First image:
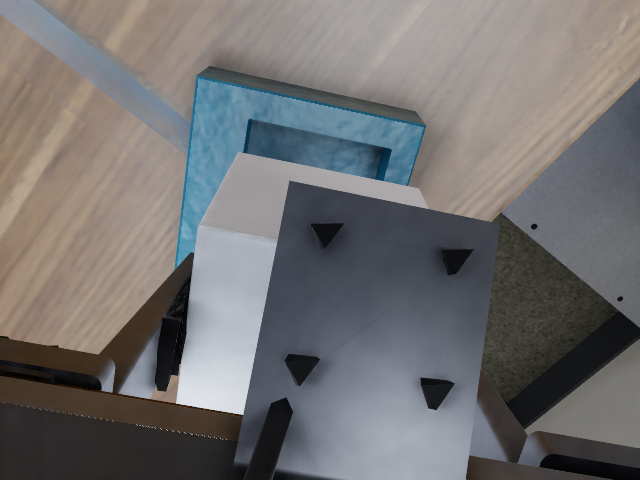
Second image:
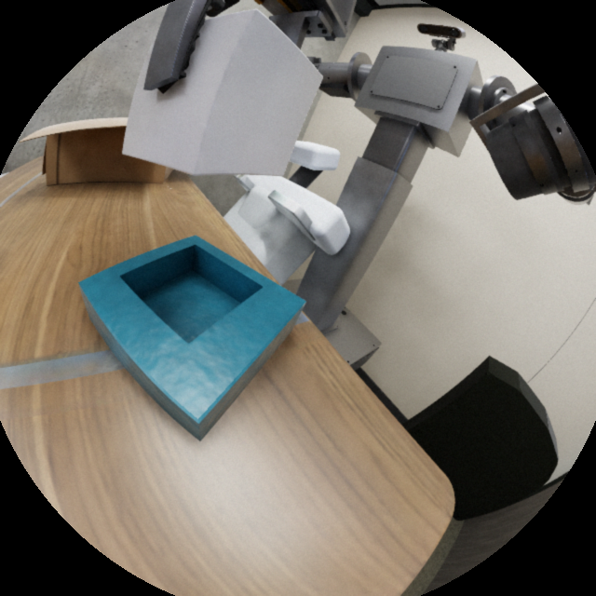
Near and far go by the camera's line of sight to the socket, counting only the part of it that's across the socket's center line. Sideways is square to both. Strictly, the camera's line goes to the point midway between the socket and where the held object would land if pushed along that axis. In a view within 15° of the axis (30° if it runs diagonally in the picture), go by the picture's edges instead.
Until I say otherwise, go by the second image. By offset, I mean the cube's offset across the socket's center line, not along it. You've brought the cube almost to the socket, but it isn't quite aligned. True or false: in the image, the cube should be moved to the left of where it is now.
False

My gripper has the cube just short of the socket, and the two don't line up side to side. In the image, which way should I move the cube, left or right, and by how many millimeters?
Right, 4 mm

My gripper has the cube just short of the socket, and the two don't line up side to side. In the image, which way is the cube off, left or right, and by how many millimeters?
Left, 4 mm

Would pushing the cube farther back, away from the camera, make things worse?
Yes

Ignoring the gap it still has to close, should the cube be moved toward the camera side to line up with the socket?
Yes
